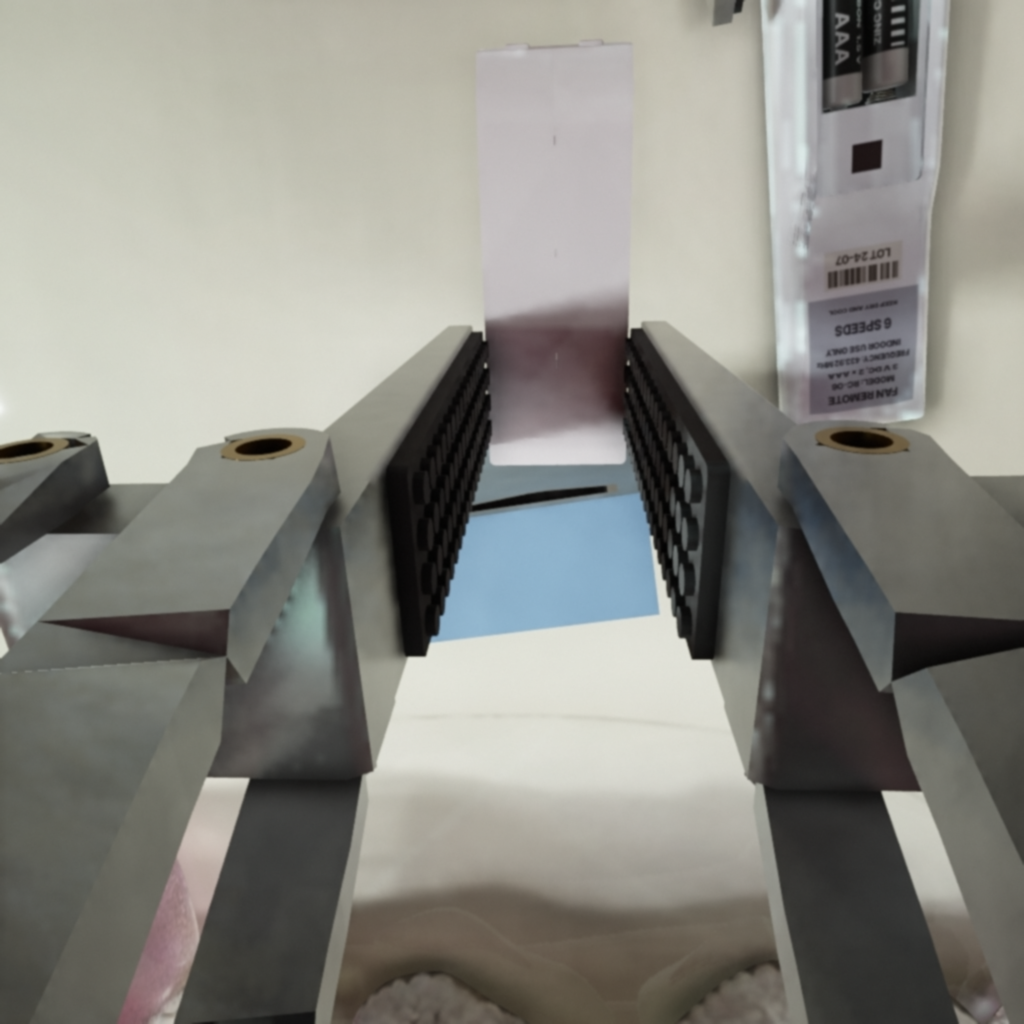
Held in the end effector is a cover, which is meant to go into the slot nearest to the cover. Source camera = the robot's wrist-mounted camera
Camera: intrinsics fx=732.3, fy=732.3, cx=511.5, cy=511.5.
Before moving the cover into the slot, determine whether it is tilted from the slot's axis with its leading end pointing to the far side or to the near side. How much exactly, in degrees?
4° to the near side
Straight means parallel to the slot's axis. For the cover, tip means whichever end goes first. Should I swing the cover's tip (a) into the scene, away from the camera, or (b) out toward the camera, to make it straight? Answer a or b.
a
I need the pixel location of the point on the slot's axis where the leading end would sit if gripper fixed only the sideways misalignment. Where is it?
(530, 459)
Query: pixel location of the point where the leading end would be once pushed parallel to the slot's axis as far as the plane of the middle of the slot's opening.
(563, 502)
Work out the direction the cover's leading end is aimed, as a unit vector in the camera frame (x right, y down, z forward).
[0.03, 0.96, 0.29]
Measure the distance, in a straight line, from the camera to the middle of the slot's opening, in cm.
14.7 cm
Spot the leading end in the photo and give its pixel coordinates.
(557, 463)
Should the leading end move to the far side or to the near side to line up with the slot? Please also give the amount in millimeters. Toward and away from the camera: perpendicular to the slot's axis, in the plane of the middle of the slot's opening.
5.6 mm to the far side
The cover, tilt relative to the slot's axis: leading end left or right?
left
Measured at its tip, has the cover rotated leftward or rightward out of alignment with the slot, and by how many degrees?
Leftward, 9°
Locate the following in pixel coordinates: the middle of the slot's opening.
(537, 497)
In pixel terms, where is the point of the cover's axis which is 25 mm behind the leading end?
(556, 327)
